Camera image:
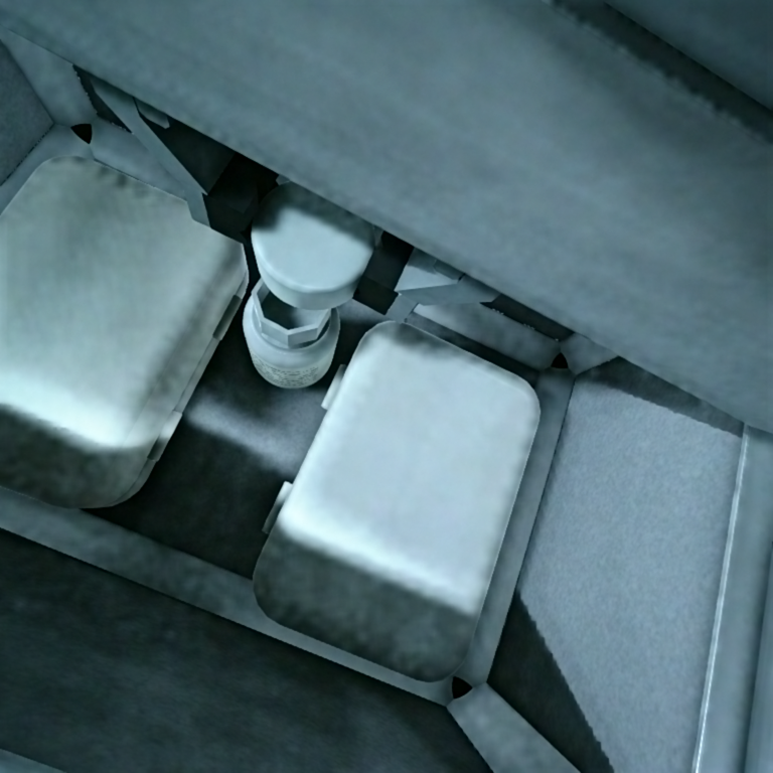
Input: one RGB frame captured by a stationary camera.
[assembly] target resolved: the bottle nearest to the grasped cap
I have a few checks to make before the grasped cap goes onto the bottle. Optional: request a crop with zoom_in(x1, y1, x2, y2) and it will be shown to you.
zoom_in(220, 160, 460, 400)
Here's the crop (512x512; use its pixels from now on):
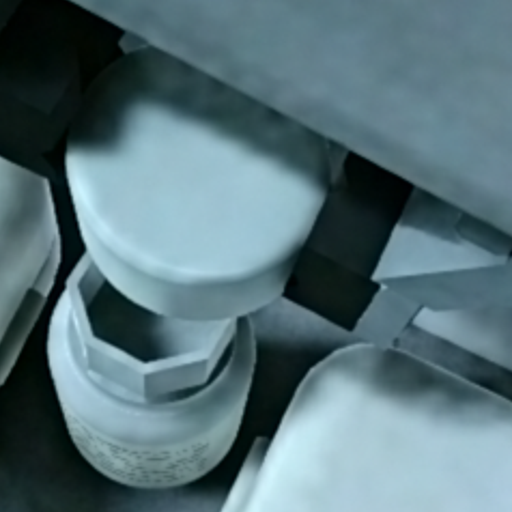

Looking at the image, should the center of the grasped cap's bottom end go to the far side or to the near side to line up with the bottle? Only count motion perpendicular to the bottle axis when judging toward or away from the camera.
near side

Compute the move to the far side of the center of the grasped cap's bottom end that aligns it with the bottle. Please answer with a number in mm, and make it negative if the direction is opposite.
-2.9

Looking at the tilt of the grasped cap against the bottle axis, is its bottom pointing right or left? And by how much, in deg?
right, 1.1 degrees

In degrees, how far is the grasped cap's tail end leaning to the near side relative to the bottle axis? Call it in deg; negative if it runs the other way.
5.6

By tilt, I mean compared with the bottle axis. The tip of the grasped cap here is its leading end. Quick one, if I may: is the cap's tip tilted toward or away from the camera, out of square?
Away

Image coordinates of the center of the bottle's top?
(153, 294)

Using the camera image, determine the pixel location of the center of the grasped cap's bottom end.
(199, 209)

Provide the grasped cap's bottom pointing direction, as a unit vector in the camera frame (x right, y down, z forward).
[-0.18, 0.15, 0.97]

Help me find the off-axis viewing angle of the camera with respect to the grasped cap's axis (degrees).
24.4 degrees

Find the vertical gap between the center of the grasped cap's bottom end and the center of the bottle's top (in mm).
19.6 mm

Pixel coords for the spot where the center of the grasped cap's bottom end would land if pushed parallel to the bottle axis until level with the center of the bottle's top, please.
(193, 279)
